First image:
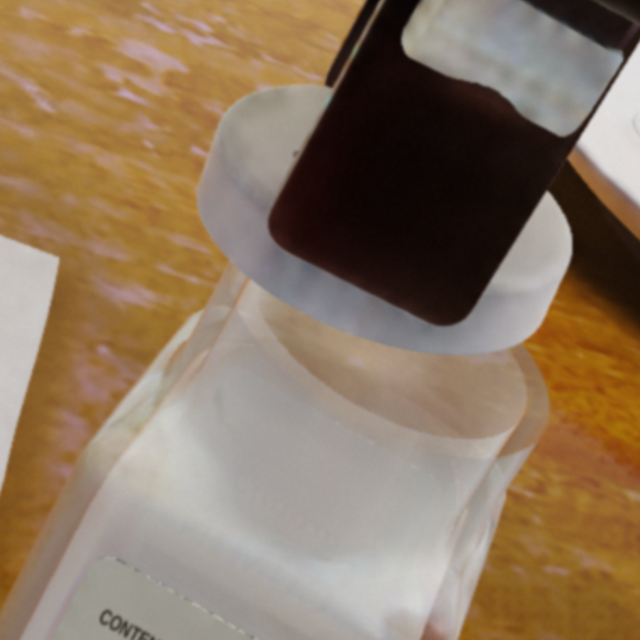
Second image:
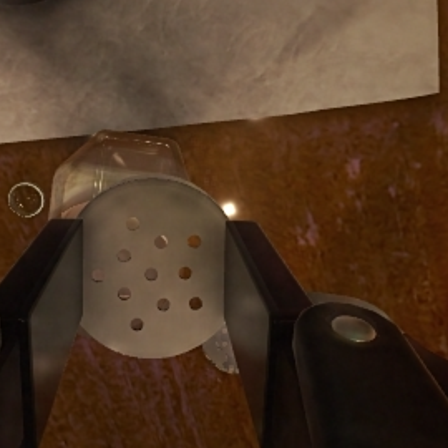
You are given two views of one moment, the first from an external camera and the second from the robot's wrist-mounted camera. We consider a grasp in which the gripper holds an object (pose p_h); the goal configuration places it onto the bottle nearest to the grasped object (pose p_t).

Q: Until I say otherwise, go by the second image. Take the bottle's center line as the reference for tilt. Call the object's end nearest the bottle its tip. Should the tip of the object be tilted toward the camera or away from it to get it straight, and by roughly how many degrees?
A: Toward the camera, 6.6°
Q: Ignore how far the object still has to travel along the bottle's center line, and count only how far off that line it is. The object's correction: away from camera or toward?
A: Away from the camera.
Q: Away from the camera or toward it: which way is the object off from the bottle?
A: toward
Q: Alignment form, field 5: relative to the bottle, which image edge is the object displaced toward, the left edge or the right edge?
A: Right edge
